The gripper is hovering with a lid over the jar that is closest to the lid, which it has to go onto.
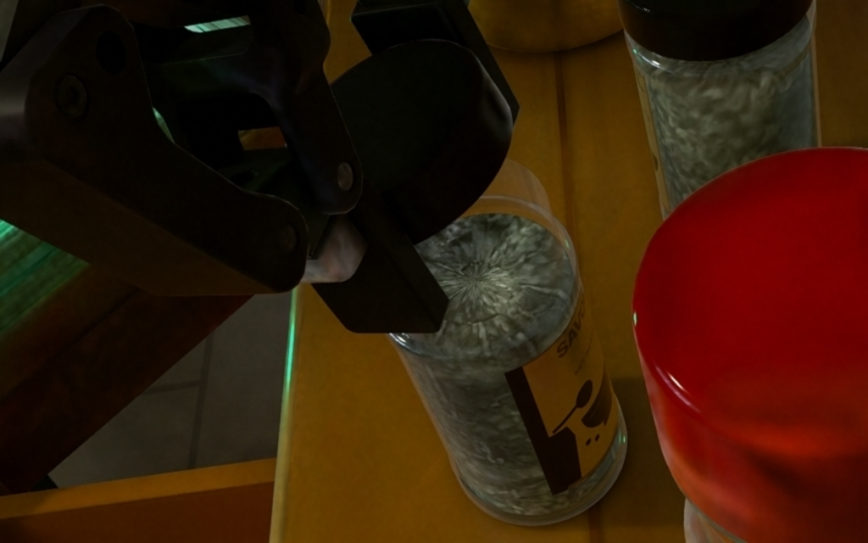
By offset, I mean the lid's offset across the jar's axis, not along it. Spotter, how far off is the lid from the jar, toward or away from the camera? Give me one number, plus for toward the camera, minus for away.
-3.0 mm
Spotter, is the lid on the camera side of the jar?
No
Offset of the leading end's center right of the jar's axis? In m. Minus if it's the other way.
-0.0036
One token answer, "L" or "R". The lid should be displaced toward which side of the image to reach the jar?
R
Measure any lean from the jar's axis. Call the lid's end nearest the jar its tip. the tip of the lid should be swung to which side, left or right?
left
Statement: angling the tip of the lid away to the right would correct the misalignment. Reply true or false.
false
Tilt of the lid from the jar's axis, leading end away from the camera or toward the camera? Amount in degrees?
Toward, 7.1°
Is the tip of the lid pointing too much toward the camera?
Yes
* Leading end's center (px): (410, 166)
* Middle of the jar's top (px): (470, 270)
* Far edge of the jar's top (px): (442, 201)
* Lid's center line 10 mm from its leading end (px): (384, 131)
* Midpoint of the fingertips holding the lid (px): (442, 225)
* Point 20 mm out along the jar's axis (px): (446, 208)
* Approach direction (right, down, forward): [0.26, 0.62, 0.74]
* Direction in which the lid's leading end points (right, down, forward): [0.48, 0.60, 0.63]
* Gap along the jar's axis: 0.0313 m
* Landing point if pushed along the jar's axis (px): (450, 266)
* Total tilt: 14.2°
